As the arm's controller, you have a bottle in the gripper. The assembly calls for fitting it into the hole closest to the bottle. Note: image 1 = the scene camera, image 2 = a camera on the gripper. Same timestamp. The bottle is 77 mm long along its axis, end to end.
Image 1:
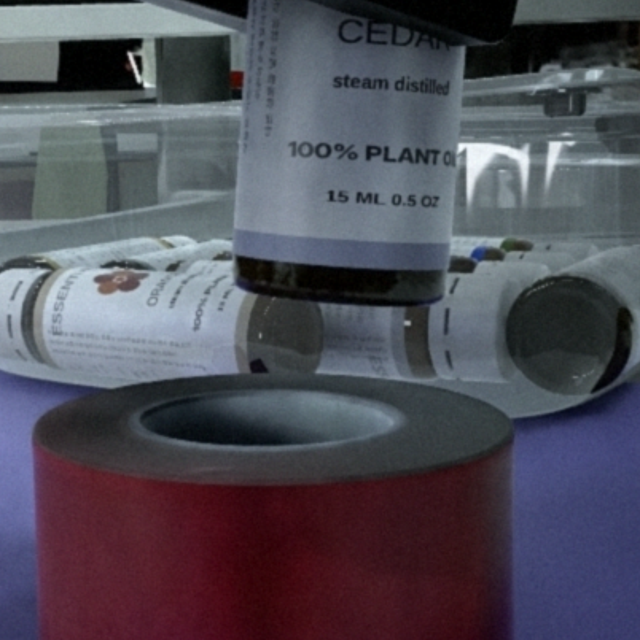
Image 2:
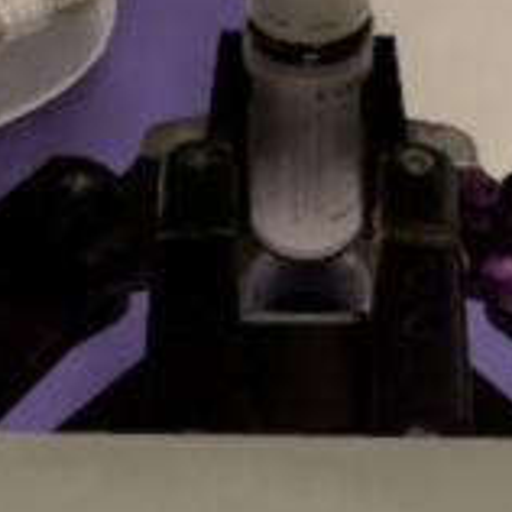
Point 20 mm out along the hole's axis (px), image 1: (260, 235)
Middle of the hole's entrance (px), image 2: (306, 292)
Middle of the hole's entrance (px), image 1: (265, 417)
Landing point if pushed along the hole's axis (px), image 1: (338, 407)
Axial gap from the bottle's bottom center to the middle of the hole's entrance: 12.6 mm
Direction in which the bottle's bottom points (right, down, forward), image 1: [-0.06, 1.00, 0.05]
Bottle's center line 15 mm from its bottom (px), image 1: (345, 160)
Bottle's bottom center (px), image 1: (336, 295)
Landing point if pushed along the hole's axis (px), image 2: (306, 256)
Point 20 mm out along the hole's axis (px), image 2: (305, 245)
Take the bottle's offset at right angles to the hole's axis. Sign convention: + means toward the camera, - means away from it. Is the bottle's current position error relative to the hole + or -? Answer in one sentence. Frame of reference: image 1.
The error is -.
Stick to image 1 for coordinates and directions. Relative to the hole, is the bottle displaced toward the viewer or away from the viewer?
Away from the viewer
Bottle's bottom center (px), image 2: (306, 226)
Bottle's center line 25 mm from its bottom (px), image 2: (307, 150)
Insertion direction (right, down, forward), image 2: [0.04, 0.62, 0.78]
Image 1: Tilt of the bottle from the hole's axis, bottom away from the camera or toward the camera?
Toward
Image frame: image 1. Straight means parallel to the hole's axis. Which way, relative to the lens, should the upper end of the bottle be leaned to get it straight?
Toward the lens
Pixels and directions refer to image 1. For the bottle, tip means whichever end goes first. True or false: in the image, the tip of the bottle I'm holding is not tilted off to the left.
False
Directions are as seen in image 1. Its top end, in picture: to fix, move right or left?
left
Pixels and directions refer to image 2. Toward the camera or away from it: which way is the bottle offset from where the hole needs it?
Away
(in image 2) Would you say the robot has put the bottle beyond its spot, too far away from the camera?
Yes
